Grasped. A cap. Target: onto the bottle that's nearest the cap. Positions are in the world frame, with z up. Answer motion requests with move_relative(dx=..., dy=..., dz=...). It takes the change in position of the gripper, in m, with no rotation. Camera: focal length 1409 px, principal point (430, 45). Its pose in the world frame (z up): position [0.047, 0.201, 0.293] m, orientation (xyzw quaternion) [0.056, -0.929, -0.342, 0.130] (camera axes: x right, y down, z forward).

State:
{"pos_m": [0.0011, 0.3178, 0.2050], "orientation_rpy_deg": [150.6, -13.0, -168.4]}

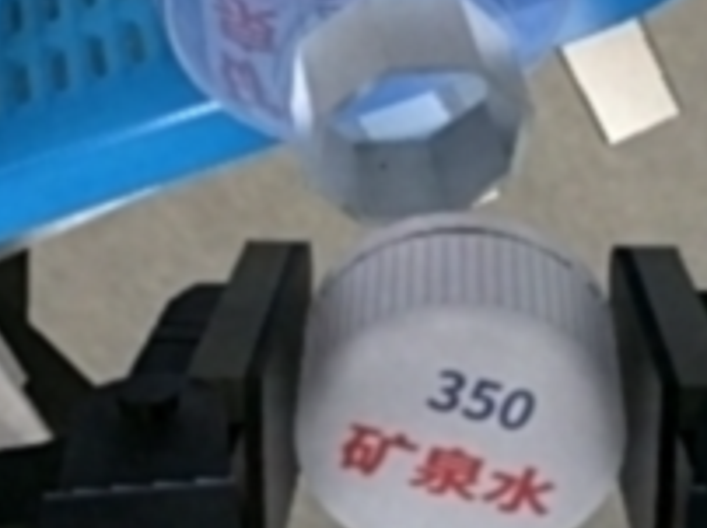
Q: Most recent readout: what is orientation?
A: [150.6, -13.0, -168.4]
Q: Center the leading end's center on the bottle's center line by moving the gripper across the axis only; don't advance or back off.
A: move_relative(dx=0.0016, dy=-0.0083, dz=0.0000)
